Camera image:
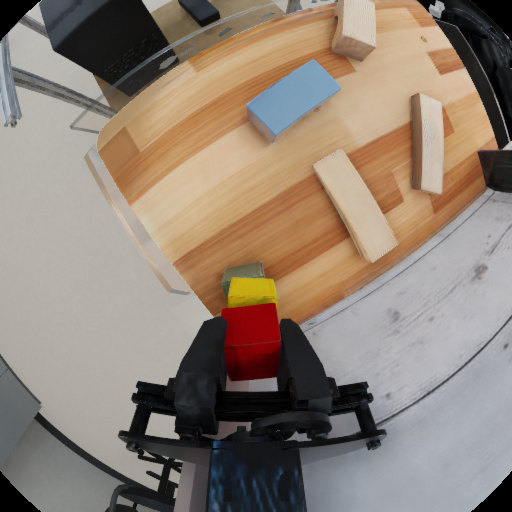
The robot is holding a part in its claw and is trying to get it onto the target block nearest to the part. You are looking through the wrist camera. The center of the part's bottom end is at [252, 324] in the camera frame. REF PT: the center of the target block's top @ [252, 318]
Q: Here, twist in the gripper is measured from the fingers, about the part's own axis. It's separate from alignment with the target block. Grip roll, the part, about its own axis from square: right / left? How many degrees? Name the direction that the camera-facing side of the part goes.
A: left, 10°
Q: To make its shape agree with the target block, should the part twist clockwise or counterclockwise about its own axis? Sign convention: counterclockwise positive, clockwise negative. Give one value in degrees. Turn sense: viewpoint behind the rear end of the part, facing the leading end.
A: -11
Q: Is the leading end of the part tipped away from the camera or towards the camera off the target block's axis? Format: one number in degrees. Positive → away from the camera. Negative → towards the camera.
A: -8
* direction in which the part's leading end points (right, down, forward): [-0.02, -0.42, 0.91]
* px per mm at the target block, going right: 1.7
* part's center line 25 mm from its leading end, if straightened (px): [252, 352]
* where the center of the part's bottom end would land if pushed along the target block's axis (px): [252, 318]
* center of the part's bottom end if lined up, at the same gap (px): [252, 323]
